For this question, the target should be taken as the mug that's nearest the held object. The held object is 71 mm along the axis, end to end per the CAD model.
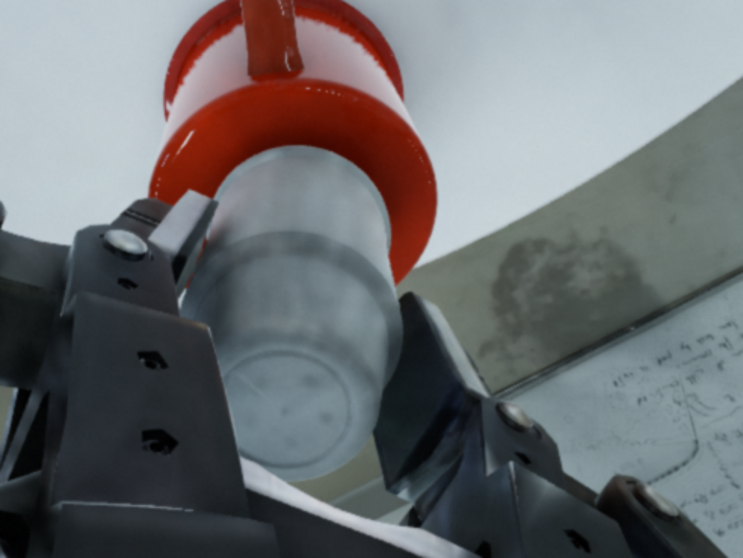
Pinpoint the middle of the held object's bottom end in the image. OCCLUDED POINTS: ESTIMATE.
(299, 233)

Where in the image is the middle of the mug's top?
(293, 223)

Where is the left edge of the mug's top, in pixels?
(150, 233)

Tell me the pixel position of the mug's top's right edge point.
(434, 213)

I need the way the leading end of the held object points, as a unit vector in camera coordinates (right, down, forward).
[0.02, -0.31, 0.95]

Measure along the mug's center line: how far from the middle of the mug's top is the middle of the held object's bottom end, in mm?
11 mm

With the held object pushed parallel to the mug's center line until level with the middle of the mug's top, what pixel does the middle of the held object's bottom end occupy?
(297, 209)

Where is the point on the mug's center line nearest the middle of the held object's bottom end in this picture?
(294, 247)

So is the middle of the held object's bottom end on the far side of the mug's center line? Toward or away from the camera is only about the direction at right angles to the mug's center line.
No

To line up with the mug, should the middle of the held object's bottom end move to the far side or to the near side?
Far side

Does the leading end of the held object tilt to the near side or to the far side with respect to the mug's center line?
Far side

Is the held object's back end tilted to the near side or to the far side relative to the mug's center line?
Near side

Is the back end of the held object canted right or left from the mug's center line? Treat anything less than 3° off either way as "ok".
Left
